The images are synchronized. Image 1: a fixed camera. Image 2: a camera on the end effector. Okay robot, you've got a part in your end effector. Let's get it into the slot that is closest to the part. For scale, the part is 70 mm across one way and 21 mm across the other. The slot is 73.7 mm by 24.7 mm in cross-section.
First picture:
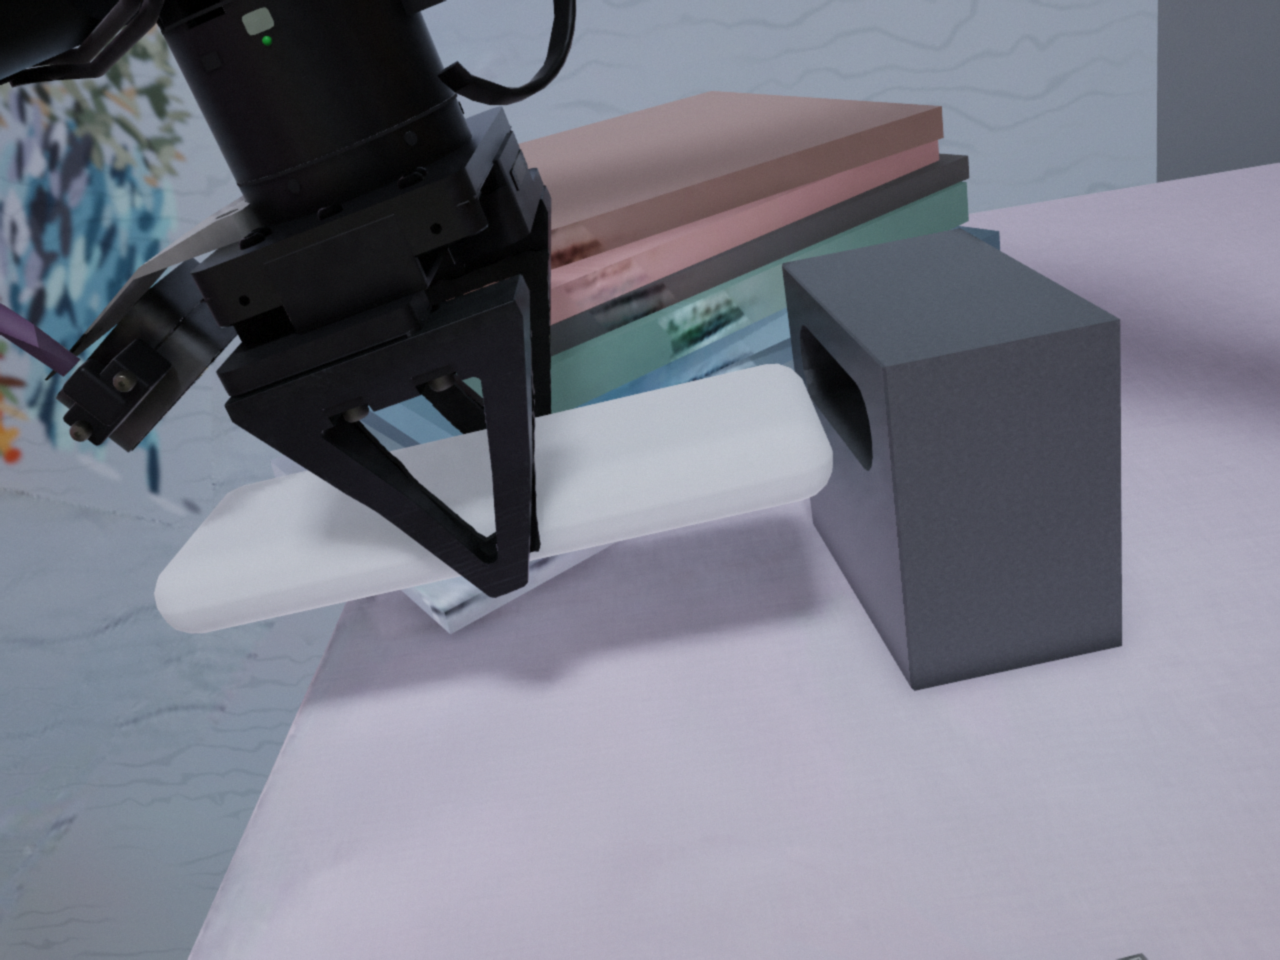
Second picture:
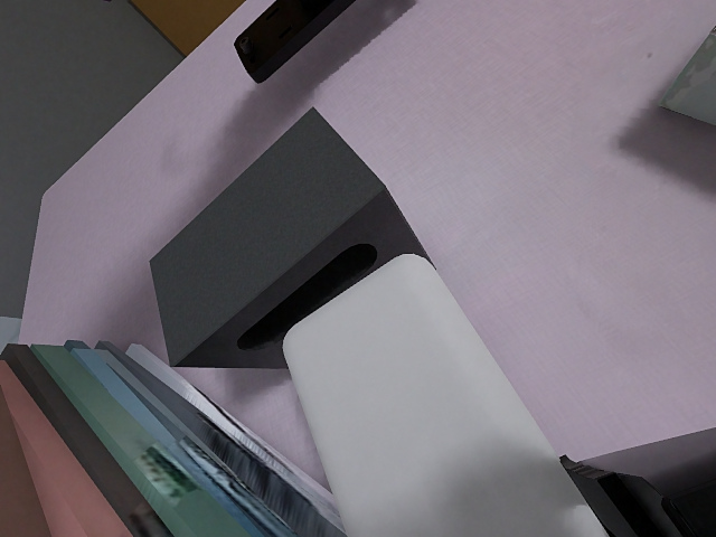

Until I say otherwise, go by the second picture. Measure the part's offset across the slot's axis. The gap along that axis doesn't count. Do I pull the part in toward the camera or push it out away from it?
Push it out away from the camera, 5.2 mm.

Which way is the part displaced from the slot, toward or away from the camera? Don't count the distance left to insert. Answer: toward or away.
toward

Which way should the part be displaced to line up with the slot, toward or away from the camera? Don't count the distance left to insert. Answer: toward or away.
away

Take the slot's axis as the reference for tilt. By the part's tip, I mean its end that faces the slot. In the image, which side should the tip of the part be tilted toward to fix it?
Left

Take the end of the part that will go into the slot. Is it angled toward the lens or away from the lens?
Toward the lens

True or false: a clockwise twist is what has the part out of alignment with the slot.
False

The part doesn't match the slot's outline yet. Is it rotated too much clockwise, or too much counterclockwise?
It's rotated too much counterclockwise.

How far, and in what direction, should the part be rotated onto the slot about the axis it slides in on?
3 degrees clockwise

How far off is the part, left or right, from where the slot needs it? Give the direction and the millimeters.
15.2 mm right

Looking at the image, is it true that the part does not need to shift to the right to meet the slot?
Yes

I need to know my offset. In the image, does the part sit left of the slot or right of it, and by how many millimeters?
Right of it, 15.2 mm
